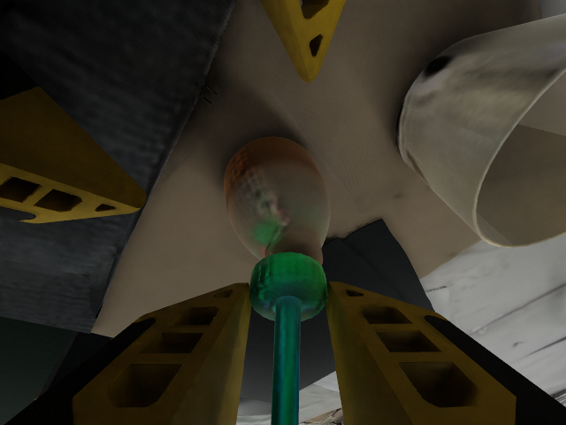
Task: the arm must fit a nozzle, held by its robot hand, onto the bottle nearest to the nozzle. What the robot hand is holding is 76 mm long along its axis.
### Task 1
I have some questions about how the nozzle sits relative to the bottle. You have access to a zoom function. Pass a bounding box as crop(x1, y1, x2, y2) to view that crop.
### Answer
crop(130, 130, 410, 410)
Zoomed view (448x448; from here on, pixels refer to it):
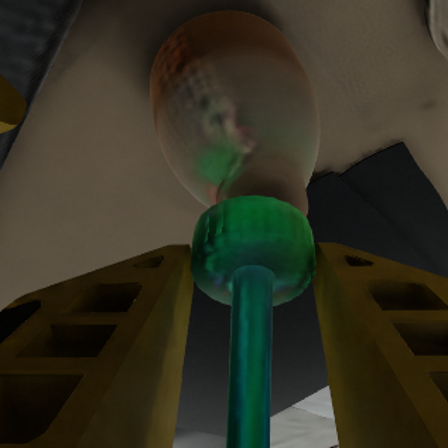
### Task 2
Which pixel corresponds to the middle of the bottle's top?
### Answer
(268, 216)
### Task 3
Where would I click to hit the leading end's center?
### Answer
(252, 235)
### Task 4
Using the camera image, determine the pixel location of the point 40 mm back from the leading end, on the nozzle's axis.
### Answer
(254, 410)
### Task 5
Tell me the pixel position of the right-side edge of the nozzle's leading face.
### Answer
(311, 227)
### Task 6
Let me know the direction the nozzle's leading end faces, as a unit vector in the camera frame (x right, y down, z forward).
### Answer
[0.01, -0.58, 0.82]
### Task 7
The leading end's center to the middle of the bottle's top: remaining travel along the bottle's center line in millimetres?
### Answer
6.1 mm
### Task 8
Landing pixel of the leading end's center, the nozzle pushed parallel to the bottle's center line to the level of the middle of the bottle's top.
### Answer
(248, 218)
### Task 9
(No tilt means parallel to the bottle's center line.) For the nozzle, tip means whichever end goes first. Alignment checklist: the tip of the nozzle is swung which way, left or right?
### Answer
right
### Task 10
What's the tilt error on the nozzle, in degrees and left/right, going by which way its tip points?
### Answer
11° right
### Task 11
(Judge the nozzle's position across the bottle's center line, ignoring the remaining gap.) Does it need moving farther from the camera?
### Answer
Yes.
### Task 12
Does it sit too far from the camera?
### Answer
No.
